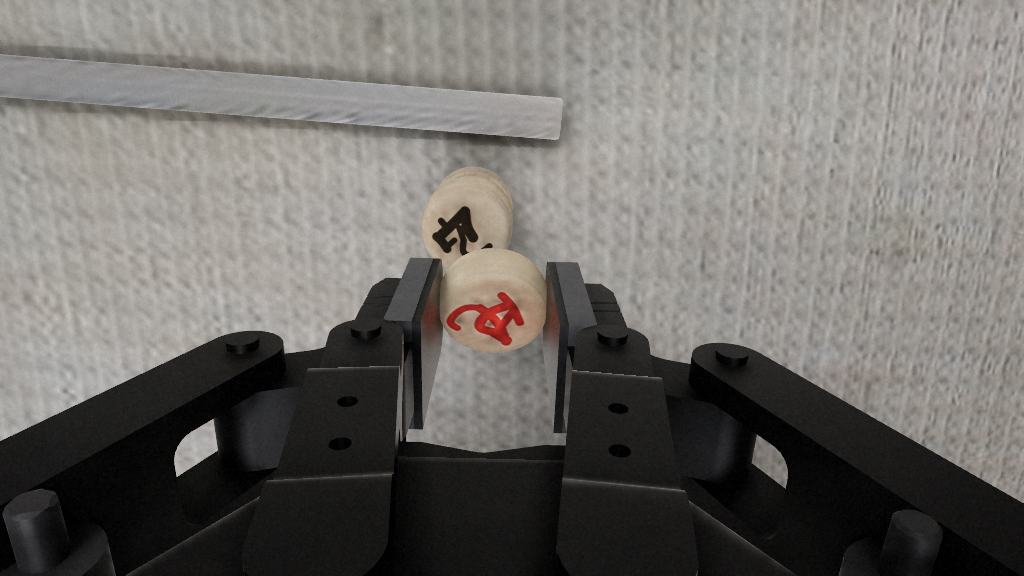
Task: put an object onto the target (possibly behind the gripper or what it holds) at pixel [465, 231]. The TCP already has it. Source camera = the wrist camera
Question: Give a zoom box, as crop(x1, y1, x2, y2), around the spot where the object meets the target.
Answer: crop(370, 90, 630, 350)
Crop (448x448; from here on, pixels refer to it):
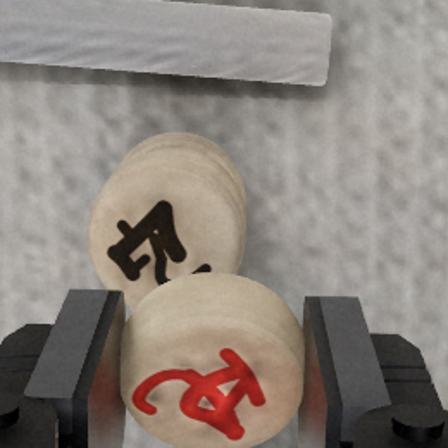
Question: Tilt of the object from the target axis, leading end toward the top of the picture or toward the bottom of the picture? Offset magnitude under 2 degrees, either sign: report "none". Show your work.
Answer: Leading end at [213, 337]
10 mm back along its center line: [211, 387]
If it were straight, that would be at [211, 358]
The difference has a component of 31.2 px toward the bottom of the picture
At about 7.48 px/mm, that's 31.2 / 7.48 = 4.2 mm
Its rear end leans asin(4.2 / 10) = 25° that way, so its leading end points toward the top of the picture
Final answer: up
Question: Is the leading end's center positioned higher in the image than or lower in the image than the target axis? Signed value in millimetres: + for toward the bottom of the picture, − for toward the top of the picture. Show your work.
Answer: Leading end at [213, 337], target at [163, 244]
Gap along the axis ≈ 29.0 mm
Pushed straight on, it lands at [219, 287]
Its miss has a component of 42.9 px toward the bottom of the picture
Scale that way ≈ 6.24 px/mm
Offset = 42.9 / 6.24 = 6.9 mm
Final answer: 6.9
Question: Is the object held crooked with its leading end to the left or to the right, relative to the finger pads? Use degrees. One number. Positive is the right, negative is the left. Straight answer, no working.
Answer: 0
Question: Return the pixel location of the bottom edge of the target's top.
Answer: [165, 317]
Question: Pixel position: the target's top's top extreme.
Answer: [162, 168]
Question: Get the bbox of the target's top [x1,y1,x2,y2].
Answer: [89, 169, 238, 315]
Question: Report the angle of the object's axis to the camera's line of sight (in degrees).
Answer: 40
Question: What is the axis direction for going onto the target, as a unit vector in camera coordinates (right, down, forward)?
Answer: [0.01, -0.27, 0.96]
